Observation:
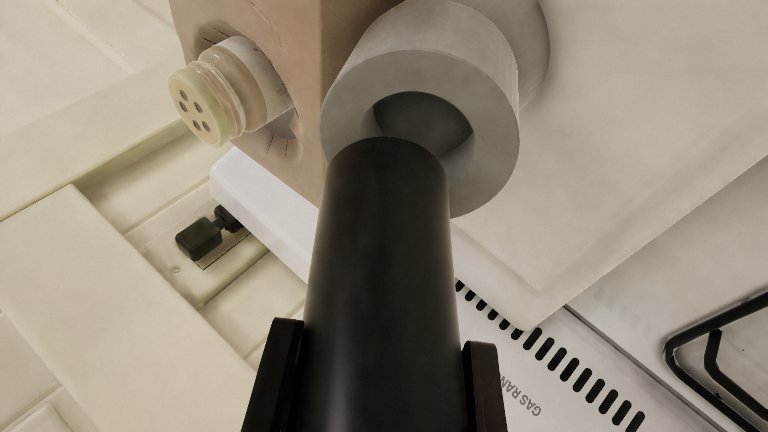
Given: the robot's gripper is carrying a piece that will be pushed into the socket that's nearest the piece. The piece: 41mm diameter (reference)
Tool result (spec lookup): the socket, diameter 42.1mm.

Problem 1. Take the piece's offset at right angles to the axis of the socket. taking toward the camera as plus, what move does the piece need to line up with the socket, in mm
+6.1 mm
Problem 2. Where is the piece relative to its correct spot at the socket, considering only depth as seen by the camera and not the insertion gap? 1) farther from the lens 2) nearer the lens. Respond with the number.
1
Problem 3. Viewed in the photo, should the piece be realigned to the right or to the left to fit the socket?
Right
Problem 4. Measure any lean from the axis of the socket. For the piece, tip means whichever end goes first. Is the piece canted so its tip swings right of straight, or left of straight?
Left
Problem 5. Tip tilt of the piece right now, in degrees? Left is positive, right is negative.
+9°
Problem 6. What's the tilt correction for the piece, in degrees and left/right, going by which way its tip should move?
9° right
